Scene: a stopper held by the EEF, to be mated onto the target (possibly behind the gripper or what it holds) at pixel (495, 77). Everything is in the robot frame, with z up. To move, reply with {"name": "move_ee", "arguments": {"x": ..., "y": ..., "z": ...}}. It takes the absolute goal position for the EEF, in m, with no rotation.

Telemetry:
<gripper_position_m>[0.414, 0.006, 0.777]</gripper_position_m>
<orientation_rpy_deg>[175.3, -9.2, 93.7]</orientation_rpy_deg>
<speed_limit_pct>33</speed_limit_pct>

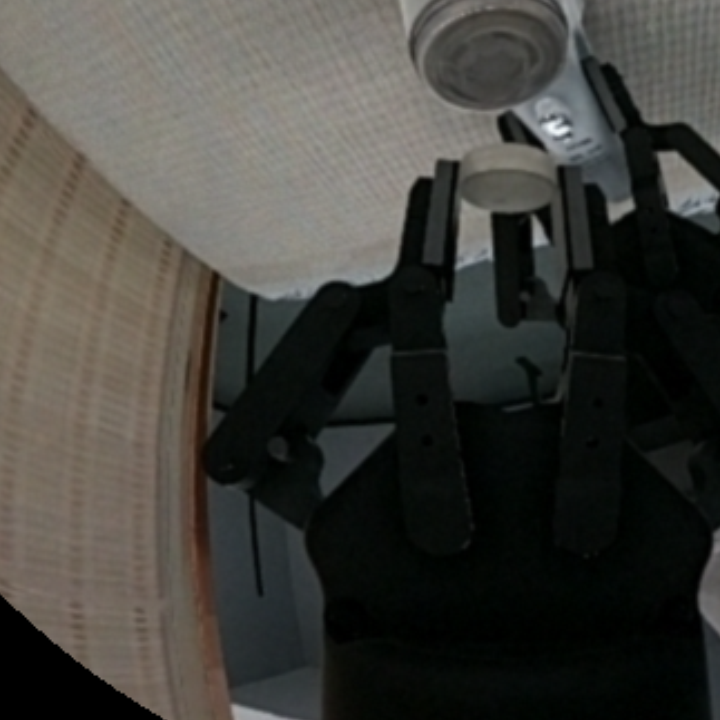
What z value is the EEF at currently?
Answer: 0.777 m
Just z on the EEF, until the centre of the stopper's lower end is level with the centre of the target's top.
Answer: {"name": "move_ee", "arguments": {"x": 0.414, "y": 0.006, "z": 0.748}}
